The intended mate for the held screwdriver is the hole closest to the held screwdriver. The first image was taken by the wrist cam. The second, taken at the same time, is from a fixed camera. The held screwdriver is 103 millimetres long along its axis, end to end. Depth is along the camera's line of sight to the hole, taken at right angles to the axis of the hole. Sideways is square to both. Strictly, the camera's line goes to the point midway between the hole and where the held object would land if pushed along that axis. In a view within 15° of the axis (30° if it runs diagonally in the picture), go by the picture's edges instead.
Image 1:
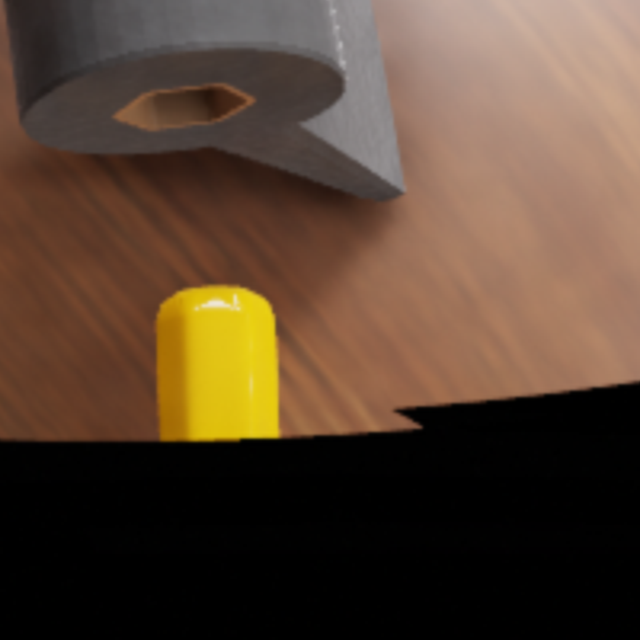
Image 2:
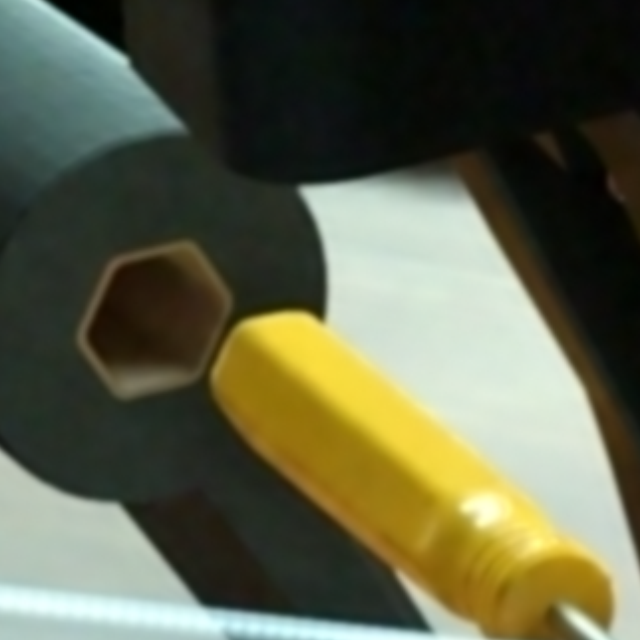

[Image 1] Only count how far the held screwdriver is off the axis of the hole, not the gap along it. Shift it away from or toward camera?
Away

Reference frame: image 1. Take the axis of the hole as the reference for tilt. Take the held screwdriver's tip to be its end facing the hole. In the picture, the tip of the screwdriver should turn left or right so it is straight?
left

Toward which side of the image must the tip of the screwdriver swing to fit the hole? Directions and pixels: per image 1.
Left

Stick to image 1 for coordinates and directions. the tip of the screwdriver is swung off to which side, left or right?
right

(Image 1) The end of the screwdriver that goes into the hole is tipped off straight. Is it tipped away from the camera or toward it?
away
